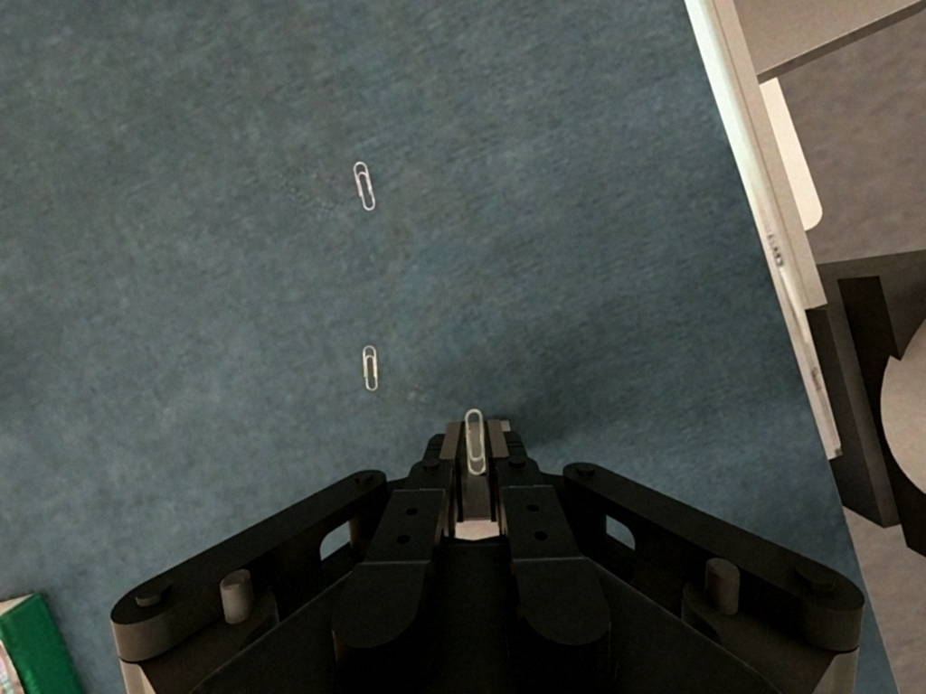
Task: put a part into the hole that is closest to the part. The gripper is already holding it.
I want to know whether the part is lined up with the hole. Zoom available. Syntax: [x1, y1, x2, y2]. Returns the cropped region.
[430, 400, 540, 510]
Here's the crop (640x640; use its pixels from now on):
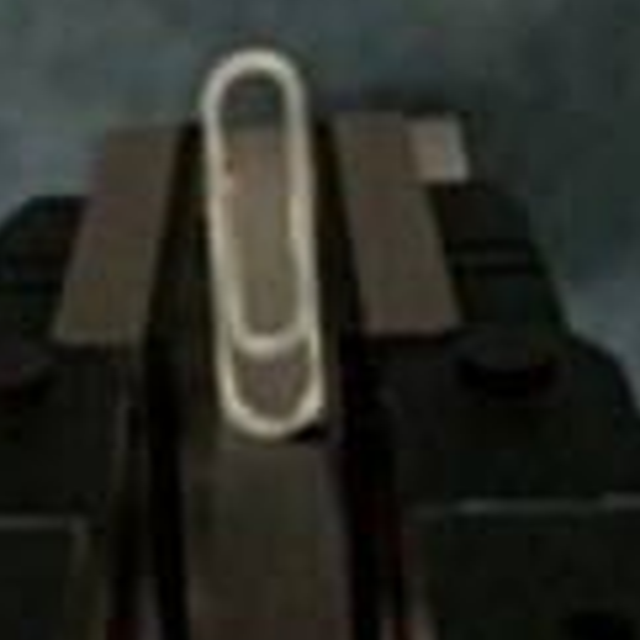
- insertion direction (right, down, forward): [0.08, 0.99, 0.09]
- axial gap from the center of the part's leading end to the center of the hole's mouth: 1.4 mm
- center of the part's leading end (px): (276, 432)

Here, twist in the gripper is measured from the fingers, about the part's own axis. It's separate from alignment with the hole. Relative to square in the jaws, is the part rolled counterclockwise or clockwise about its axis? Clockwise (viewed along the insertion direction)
counterclockwise
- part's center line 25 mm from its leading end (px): (259, 100)
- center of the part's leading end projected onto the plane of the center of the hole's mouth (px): (277, 450)

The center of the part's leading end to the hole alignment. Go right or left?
right

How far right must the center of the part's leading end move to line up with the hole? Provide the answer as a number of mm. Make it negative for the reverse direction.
6.1

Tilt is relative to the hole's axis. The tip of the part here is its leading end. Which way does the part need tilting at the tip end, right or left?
Right

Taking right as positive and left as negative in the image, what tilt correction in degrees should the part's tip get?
1.6°

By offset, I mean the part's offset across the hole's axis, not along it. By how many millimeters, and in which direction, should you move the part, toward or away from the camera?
2.3 mm away from the camera

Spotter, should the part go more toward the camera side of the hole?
No
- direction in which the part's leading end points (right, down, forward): [0.05, 0.98, 0.17]

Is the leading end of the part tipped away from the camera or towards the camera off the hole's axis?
away

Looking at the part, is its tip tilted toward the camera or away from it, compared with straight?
away
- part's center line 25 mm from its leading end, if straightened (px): (249, 92)
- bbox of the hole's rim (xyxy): [291, 418, 431, 444]
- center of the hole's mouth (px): (361, 431)
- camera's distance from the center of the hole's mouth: 16.9 cm
